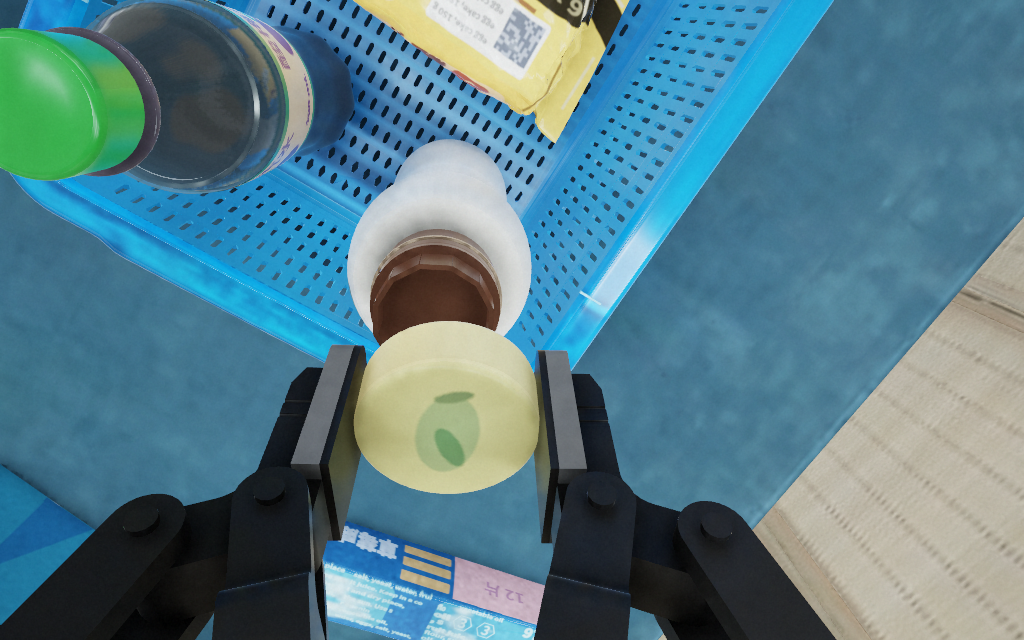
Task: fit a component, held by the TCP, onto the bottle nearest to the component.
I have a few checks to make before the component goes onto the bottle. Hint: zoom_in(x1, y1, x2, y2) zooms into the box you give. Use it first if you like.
zoom_in(230, 230, 580, 580)
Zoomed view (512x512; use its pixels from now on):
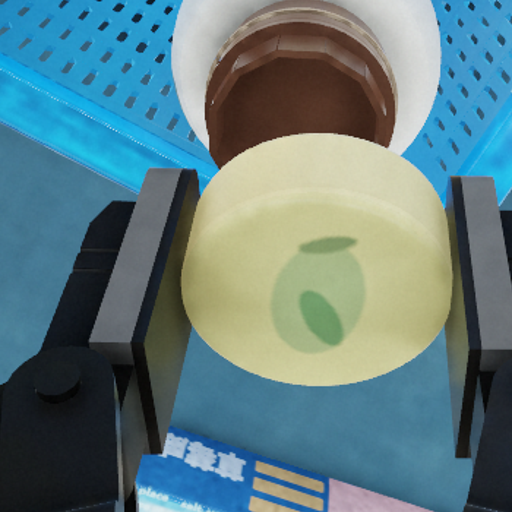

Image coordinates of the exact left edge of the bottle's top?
(206, 127)

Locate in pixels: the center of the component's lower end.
(322, 231)

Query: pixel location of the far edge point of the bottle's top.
(290, 217)

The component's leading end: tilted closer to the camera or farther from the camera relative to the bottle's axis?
Closer

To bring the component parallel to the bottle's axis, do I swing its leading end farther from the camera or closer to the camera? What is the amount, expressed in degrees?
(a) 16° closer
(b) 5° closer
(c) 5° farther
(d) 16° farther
d

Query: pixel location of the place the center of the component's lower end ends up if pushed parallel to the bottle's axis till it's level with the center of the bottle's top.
(326, 153)

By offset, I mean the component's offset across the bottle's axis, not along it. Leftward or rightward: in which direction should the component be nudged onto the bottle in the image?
Leftward

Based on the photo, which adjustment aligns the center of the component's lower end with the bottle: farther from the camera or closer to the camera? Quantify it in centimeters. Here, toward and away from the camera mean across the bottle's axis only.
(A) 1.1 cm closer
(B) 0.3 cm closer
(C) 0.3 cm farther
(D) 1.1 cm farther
B

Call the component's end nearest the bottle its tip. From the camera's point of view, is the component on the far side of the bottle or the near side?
The far side

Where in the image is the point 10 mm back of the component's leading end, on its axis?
(319, 275)

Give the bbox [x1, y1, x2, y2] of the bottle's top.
[208, 49, 386, 215]

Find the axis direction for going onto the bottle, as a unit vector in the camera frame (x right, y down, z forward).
[-0.07, -0.34, 0.94]

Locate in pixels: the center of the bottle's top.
(297, 135)

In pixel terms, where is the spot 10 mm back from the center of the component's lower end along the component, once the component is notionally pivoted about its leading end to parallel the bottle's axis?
(320, 260)

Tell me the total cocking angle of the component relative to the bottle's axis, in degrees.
16
